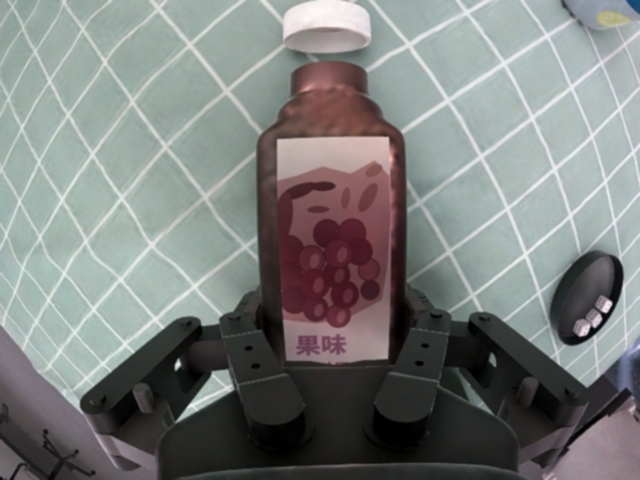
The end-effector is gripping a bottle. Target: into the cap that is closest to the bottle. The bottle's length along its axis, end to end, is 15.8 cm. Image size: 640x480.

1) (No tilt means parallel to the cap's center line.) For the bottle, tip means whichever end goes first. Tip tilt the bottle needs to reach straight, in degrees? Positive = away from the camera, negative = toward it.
-14°
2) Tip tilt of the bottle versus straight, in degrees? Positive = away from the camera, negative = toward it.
+14°
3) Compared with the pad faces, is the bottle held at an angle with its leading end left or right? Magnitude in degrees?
0 degrees
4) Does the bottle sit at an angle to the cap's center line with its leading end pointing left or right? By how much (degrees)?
Left, 1 degree
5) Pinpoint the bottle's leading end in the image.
(328, 78)
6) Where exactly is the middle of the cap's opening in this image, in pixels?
(327, 41)
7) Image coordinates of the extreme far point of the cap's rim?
(327, 52)
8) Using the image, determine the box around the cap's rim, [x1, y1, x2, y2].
[288, 28, 366, 52]
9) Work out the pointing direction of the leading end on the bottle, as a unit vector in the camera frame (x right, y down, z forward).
[-0.03, -1.00, -0.08]
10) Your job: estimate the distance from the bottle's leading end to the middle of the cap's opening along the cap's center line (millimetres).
18.5 mm
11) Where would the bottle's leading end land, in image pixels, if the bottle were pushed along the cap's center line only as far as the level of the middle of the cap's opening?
(327, 41)
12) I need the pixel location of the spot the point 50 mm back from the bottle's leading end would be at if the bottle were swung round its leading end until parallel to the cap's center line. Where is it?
(330, 182)
